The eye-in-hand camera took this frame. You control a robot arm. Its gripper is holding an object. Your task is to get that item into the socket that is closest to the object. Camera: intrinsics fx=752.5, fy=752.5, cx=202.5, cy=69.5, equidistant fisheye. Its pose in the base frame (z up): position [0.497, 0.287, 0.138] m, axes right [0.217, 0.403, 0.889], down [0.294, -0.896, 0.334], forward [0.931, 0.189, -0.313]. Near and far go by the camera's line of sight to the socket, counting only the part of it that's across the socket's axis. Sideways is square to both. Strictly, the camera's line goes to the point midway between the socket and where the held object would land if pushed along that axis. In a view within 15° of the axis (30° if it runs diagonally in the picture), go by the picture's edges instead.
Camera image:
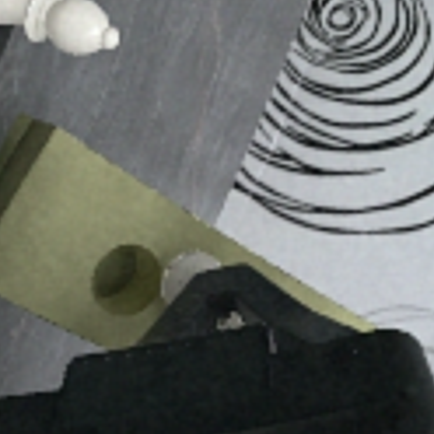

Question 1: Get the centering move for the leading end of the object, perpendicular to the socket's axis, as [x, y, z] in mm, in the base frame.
[-9.9, -7.1, -9.5]

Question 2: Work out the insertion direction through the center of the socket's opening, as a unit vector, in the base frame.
[0.69, 0.00, -0.72]

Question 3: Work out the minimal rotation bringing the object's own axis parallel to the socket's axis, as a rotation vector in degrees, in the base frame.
[-3, -3, -3]

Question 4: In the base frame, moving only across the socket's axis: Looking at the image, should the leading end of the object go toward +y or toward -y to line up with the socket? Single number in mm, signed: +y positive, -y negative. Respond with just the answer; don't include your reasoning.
-7.1

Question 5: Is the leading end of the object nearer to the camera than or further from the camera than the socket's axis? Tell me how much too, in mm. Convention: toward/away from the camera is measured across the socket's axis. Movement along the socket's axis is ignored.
Further, 12.3 mm

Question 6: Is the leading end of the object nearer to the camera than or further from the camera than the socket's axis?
Further

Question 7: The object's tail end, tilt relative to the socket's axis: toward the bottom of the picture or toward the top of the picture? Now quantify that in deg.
Down, 4°

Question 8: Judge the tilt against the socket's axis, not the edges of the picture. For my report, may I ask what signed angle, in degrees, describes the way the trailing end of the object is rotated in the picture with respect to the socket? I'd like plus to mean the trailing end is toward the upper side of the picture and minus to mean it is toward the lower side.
-4°
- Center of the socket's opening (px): [127, 280]
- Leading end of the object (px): [187, 279]
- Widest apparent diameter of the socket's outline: 76 px
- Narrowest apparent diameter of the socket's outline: 67 px
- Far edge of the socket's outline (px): [155, 297]
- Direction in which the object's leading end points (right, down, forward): [-0.50, -0.12, 0.86]
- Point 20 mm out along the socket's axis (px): [159, 302]
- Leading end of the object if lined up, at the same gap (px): [137, 287]
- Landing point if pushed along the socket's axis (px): [177, 273]
